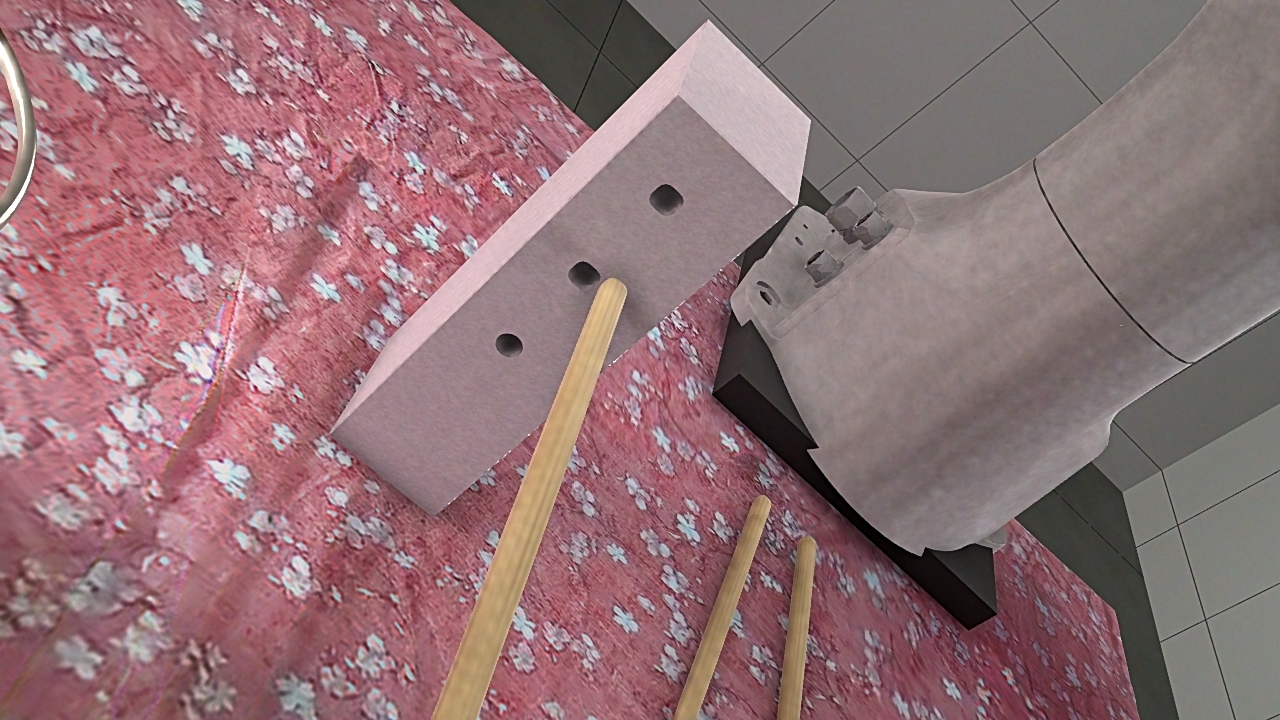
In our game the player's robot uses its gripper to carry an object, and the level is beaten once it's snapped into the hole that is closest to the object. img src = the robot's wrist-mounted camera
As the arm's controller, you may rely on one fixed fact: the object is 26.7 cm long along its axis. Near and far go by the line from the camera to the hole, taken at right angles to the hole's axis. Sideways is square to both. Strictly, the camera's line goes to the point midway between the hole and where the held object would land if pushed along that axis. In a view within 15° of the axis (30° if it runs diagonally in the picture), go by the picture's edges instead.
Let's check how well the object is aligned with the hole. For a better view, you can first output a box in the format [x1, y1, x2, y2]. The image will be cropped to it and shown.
[520, 200, 680, 360]
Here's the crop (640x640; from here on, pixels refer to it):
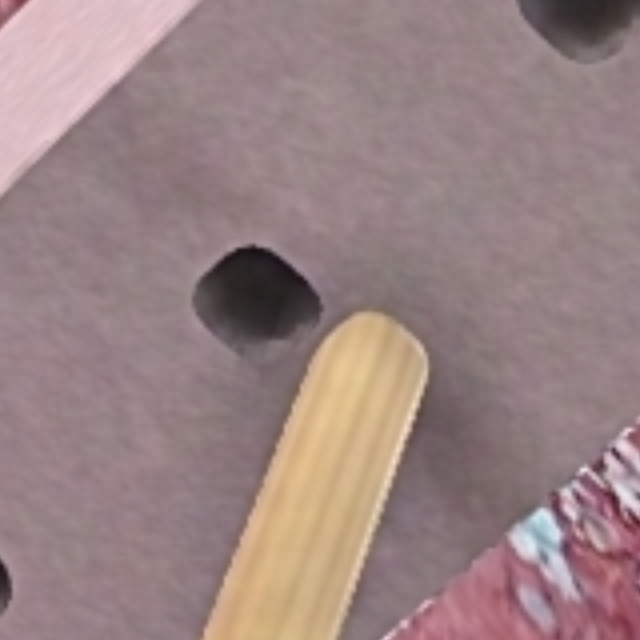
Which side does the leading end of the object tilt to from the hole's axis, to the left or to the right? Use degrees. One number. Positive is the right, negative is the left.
0
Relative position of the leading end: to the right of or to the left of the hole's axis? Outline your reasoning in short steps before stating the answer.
Leading end at [378, 347], hole at [256, 304]
Gap along the axis ≈ 4.0 mm
Pushed straight in, it lands at [389, 318]
Its miss has a component of 127.8 px to the right
Scale that way ≈ 15.2 px/mm
Offset = 127.8 / 15.2 = 8.4 mm
Final answer: Right
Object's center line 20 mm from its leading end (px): [321, 499]
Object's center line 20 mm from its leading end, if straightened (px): [318, 501]
